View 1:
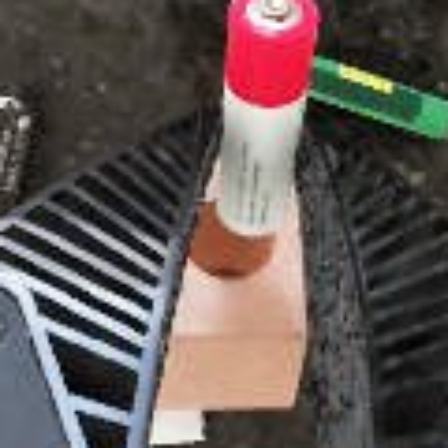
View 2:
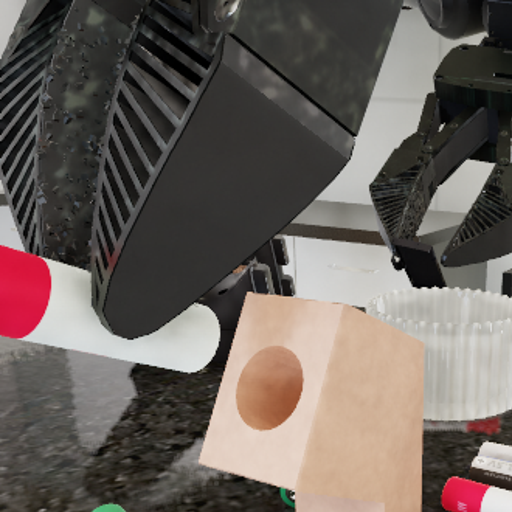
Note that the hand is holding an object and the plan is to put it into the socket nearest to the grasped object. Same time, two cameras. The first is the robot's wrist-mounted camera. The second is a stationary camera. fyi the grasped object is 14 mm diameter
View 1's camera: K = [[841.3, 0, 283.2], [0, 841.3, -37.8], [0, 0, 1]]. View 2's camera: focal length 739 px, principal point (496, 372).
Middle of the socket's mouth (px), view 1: (229, 236)
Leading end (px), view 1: (252, 206)
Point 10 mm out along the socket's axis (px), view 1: (231, 209)
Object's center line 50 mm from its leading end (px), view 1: (274, 6)
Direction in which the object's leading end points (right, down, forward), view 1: [-0.09, 0.80, 0.59]
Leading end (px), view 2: (196, 339)
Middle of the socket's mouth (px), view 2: (268, 387)
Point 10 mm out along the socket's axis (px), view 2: (235, 377)
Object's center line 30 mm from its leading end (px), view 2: (52, 303)
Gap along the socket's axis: 19.4 mm
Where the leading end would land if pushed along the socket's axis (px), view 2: (263, 361)
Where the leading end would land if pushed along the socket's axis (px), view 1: (247, 260)
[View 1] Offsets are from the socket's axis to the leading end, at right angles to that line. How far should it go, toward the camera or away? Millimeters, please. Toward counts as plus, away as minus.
-5.2 mm
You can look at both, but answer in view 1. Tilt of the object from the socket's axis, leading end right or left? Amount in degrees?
Left, 1°
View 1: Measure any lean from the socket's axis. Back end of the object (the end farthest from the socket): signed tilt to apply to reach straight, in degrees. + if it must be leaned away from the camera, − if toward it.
-4°
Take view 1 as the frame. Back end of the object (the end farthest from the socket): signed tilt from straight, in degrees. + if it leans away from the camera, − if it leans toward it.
4°
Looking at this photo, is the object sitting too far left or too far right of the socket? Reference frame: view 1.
It's sitting too far right.
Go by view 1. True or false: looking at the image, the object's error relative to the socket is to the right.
True
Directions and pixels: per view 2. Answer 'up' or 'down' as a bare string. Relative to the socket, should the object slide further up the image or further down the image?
down
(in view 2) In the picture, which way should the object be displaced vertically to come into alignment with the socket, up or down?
Down
